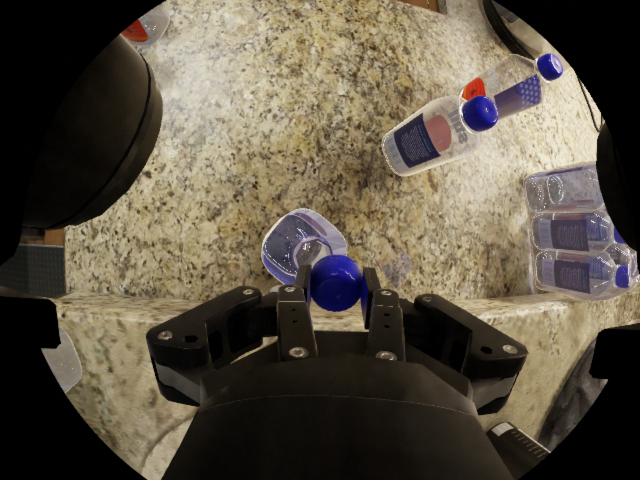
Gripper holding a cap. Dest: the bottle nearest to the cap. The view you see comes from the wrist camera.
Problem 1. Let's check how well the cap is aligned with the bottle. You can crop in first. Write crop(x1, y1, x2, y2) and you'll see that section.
crop(250, 220, 370, 340)
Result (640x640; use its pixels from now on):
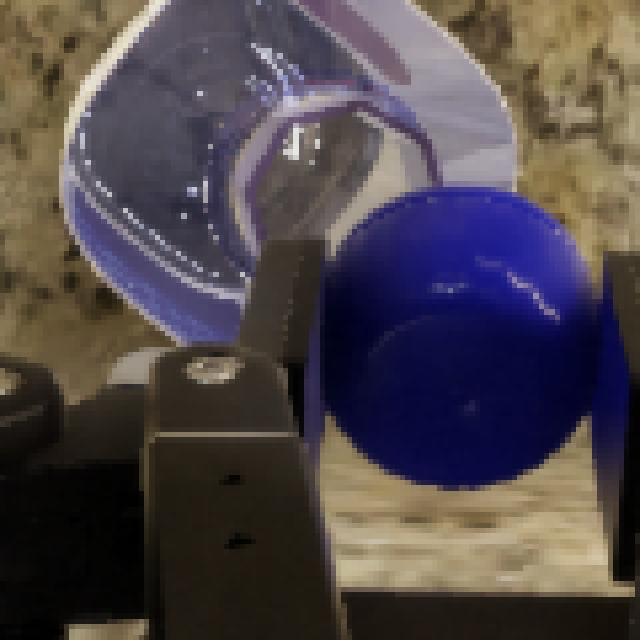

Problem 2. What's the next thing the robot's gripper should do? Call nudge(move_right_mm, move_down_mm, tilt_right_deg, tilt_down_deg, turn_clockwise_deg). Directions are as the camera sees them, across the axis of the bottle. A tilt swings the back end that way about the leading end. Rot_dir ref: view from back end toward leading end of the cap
nudge(-9.7, -9.1, 11, -23, 0)

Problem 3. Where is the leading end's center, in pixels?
[457, 296]

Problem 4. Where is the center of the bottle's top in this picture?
[346, 202]

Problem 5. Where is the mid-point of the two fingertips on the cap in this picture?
[458, 334]

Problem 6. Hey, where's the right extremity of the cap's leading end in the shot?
[590, 305]

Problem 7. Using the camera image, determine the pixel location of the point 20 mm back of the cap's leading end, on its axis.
[458, 394]

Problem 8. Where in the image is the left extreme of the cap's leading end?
[324, 285]

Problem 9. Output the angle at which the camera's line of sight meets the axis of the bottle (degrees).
11°

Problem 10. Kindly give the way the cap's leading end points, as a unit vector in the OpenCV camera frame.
[0.04, -0.43, 0.90]
